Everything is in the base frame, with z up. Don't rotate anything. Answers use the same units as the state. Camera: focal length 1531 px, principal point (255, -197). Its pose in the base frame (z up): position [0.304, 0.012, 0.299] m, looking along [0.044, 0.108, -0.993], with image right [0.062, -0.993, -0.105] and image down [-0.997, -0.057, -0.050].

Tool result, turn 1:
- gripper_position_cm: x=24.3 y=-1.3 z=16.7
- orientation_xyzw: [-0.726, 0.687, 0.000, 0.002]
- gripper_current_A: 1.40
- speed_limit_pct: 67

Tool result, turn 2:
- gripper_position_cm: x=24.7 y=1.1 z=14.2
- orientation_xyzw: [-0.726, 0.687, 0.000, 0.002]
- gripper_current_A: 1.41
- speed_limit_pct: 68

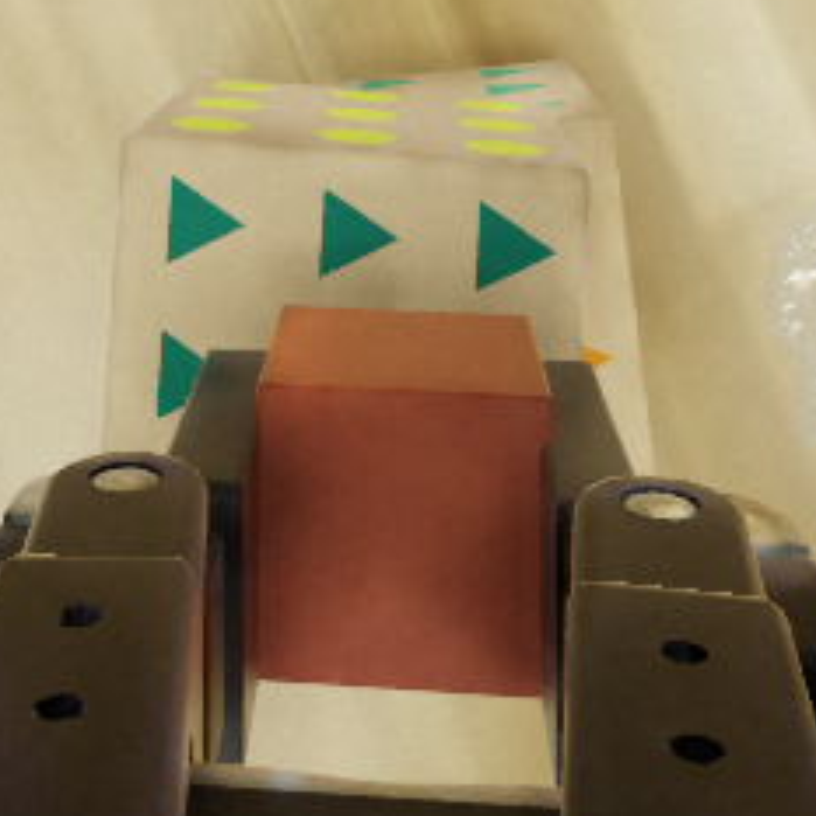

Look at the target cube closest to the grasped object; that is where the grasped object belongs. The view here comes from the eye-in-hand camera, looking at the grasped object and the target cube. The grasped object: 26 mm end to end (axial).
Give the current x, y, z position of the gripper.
x=24.7 y=1.1 z=14.2

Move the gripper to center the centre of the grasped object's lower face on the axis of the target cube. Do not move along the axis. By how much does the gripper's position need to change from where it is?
x=-0.2 y=0.7 z=0.0

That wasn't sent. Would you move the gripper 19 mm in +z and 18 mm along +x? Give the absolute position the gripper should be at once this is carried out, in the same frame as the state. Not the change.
x=26.5 y=1.1 z=16.1
